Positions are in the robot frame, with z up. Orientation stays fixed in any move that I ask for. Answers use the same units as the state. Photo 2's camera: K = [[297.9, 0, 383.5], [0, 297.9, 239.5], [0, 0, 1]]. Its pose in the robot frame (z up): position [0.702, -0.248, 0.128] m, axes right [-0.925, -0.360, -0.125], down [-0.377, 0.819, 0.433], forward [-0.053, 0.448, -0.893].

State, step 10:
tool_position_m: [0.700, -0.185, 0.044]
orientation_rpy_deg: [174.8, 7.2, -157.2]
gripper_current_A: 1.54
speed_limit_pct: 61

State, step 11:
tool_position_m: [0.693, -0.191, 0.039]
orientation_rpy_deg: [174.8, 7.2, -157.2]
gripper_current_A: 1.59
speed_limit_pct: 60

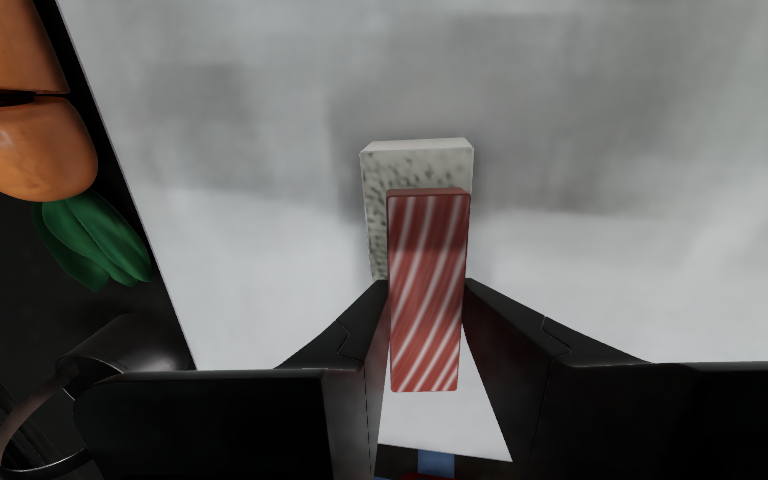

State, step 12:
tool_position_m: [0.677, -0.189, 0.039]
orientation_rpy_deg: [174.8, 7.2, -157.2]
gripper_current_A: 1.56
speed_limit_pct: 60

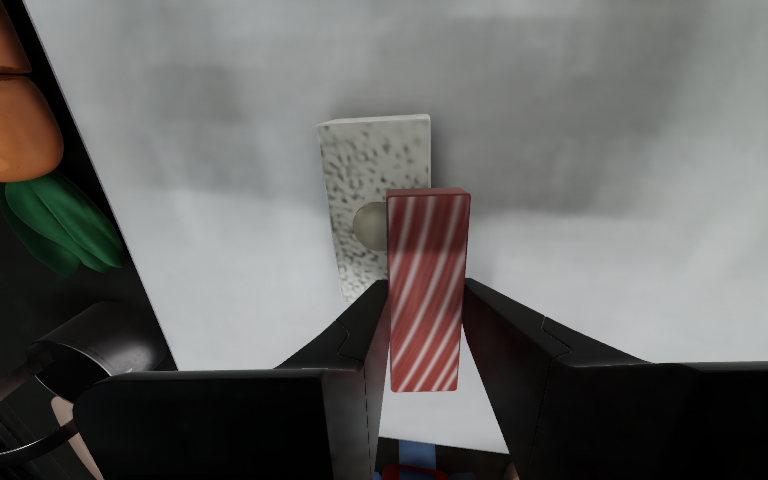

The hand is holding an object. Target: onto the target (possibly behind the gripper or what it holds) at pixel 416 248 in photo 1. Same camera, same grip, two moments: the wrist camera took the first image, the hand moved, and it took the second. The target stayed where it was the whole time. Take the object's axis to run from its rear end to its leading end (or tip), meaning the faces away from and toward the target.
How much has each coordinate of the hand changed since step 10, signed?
[-0.023, -0.004, -0.005]
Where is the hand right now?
[0.677, -0.189, 0.039]
